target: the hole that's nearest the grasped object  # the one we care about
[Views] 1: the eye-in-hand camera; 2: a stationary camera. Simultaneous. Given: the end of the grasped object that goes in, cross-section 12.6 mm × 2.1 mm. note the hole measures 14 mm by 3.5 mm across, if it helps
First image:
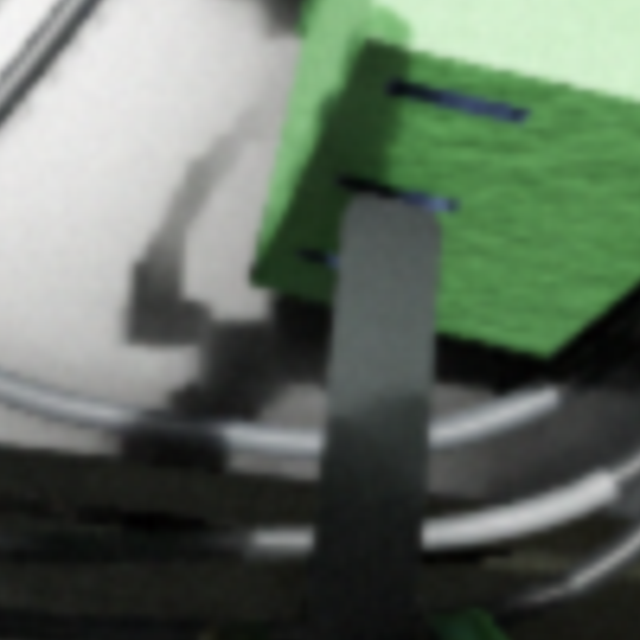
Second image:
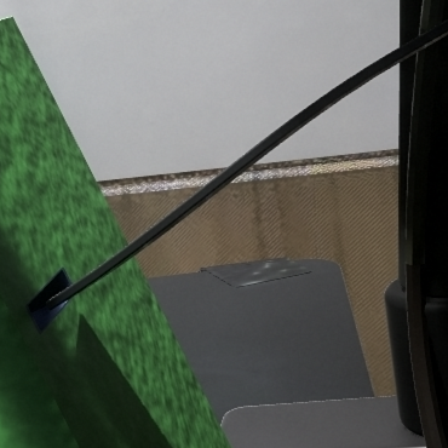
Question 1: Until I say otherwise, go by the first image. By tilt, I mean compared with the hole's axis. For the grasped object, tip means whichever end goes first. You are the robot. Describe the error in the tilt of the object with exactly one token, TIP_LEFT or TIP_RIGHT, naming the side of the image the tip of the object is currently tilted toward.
TIP_LEFT
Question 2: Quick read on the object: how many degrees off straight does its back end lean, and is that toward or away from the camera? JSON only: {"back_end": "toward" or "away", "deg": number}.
{"back_end": "toward", "deg": 8}
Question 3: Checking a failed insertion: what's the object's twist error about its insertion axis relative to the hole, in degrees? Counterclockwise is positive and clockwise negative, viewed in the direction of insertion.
-8°
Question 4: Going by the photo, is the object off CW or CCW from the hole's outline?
It's off 8° CW.
